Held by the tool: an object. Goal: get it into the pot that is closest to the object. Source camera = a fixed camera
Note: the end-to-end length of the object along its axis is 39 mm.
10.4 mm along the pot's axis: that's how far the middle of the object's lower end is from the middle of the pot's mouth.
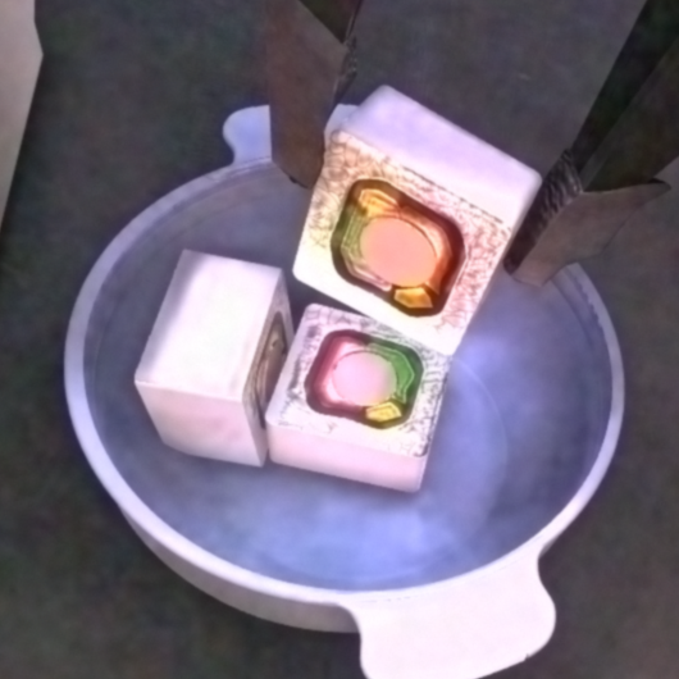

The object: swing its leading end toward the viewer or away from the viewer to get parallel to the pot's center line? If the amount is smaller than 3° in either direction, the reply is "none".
Away
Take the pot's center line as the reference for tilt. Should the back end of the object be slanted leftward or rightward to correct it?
It should be slanted leftward.
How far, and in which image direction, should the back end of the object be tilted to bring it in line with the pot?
10° to the left
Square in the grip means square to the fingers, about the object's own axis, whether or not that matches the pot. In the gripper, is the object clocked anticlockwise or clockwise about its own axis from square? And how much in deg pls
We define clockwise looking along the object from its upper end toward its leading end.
Clockwise, 14°
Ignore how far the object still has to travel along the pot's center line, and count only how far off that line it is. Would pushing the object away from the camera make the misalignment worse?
Yes
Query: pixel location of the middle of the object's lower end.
[392, 290]
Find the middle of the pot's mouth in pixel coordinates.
[376, 350]
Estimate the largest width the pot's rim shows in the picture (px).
527 px
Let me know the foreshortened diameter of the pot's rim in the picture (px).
428 px
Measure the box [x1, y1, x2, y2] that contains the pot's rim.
[84, 159, 611, 590]
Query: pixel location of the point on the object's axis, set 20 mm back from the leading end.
[418, 224]
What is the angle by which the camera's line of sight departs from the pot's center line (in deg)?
33°
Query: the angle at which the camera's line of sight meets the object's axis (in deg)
48°
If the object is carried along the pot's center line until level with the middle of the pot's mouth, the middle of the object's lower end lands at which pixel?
[389, 317]
